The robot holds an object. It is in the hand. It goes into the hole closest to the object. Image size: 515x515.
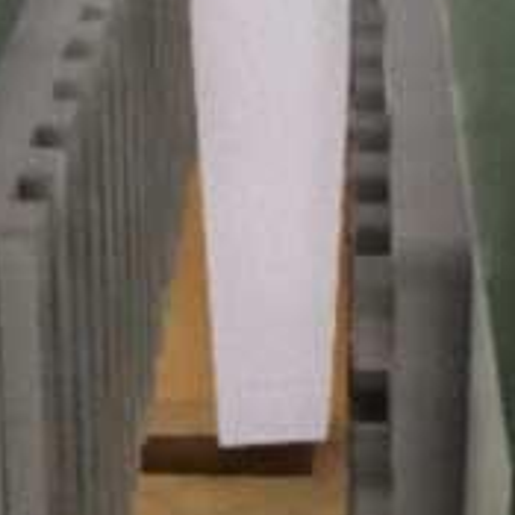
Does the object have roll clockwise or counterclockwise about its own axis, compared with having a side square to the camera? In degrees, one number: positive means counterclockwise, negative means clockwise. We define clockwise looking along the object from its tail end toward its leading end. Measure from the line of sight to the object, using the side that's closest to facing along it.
-3
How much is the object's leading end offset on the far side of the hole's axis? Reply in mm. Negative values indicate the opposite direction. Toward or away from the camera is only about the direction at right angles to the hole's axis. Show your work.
Leading end at [274, 432], hole at [223, 455]
Gap along the axis ≈ 0.5 mm
Pushed straight in, it lands at [274, 440]
Its miss has a component of 14.5 px away from the camera
Scale that way ≈ 6.79 px/mm
Offset = 14.5 / 6.79 = 2.1 mm
So: 2.1
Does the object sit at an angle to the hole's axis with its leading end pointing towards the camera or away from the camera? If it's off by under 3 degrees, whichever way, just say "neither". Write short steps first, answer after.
Leading end at [274, 432]
20 mm back along its center line: [270, 111]
If it were straight, that would be at [270, 104]
The difference has a component of 6.4 px towards the camera
At about 4.52 px/mm, that's 6.4 / 4.52 = 1.4 mm
Its tail end leans asin(1.4 / 20) = 4° that way, so its leading end points away from the camera
So: away
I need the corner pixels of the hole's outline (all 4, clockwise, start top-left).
[138, 435], [314, 435], [312, 476], [128, 475]
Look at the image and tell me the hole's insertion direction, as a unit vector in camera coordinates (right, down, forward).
[0.01, 0.96, 0.29]
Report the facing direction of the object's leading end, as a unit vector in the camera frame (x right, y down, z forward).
[0.01, 0.94, 0.35]
